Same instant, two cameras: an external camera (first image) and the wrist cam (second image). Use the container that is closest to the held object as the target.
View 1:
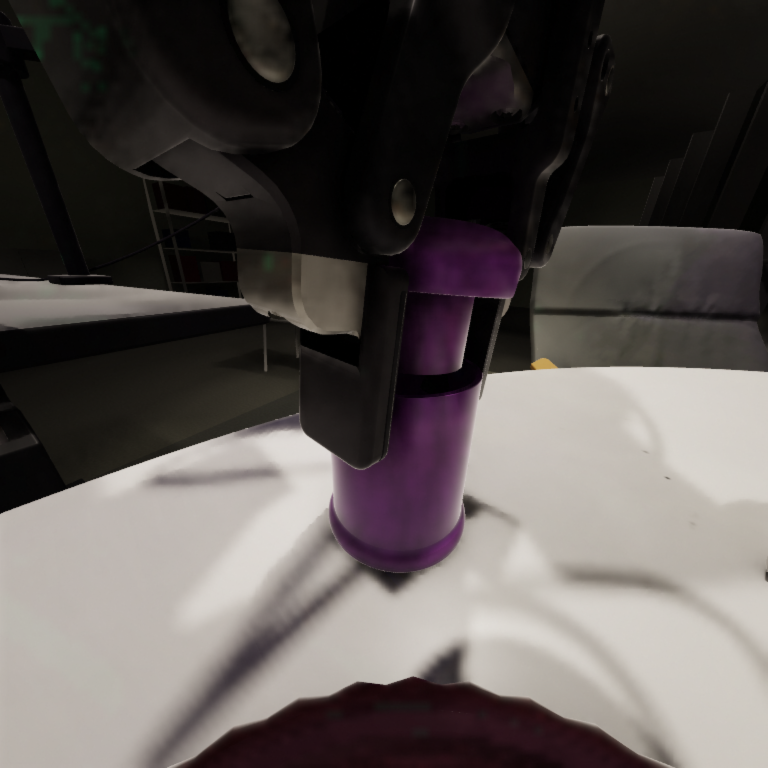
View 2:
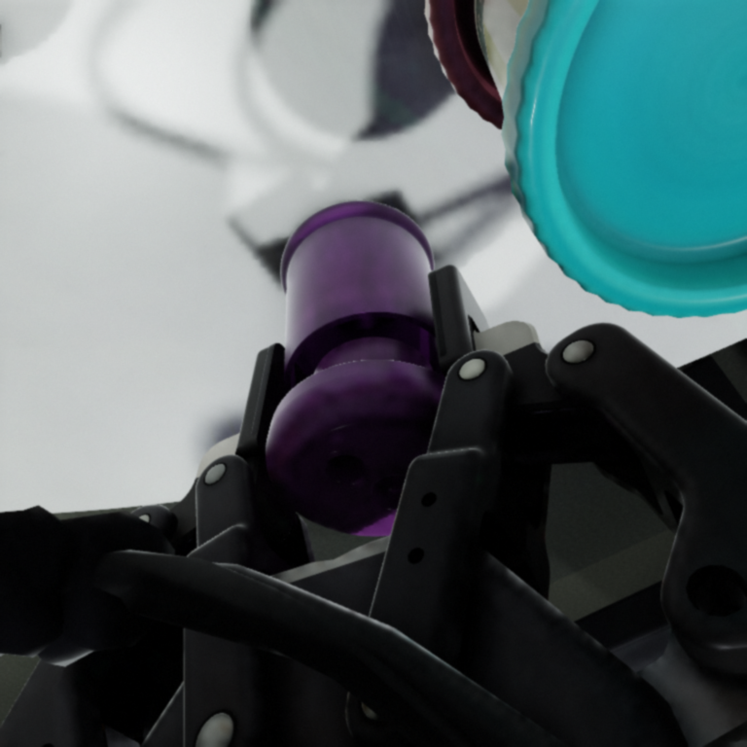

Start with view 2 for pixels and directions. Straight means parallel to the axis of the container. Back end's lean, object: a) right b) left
b

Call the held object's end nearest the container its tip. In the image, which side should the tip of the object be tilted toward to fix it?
Left

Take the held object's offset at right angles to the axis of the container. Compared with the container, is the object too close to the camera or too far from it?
Too close

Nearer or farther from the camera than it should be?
nearer
